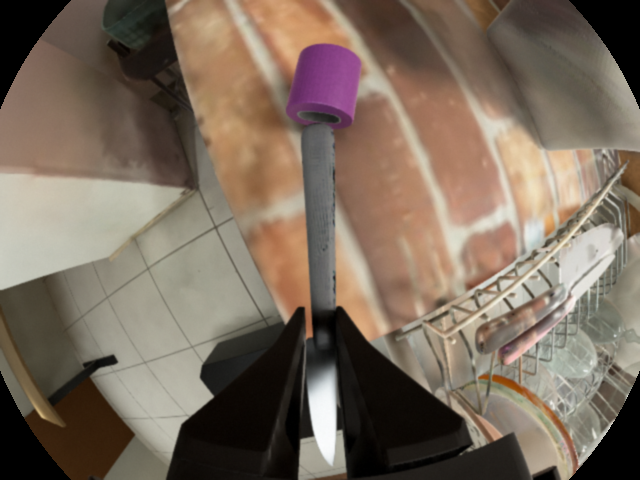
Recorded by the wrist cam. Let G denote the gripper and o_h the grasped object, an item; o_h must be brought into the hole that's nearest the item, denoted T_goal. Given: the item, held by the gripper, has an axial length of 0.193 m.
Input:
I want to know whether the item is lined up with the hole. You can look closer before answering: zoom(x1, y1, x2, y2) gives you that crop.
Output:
zoom(230, 90, 390, 250)
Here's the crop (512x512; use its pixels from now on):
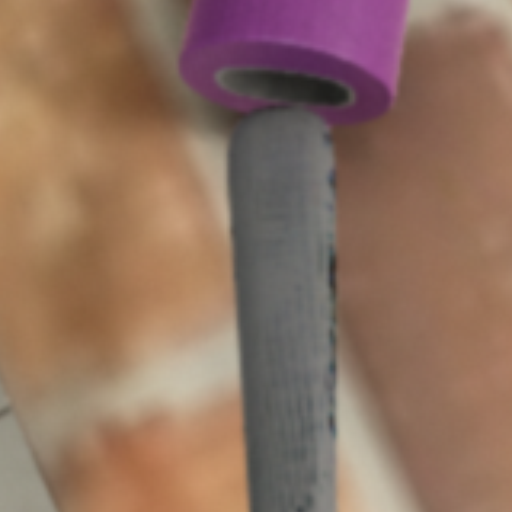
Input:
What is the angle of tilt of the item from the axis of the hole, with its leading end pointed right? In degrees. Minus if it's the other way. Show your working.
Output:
Leading end at (279,111)
50 mm back along its center line: (290,458)
If it were straight, that would be at (219,451)
The difference has a component of 69.0 px right
At about 7.32 px/mm, that's 69.0 / 7.32 = 9.4 mm
Its tail end leans asin(9.4 / 50) = 11° that way, so its leading end points left
Final answer: -11
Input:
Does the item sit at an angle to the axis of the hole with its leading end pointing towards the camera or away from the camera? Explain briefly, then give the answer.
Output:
If it were straight, the item would be seen about 70° from end-on
It's seen about 62° from end-on
Its tail end leans 70 - 62 = 8° towards the camera, so its leading end points away from the camera
Final answer: away
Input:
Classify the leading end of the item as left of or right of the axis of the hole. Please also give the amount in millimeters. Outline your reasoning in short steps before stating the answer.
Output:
Leading end at (279,111), hole at (284,87)
Gap along the axis ≈ 4.1 mm
Pushed straight in, it lands at (284,86)
Its miss has a component of 1.2 px left
Scale that way ≈ 6.9 px/mm
Offset = 1.2 / 6.9 = 0.2 mm
Final answer: left, 0.2 mm
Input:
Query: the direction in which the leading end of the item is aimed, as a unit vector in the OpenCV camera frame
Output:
[-0.03, -1.00, 0.00]
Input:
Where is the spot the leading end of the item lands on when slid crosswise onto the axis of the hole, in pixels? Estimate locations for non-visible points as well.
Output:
(280,112)
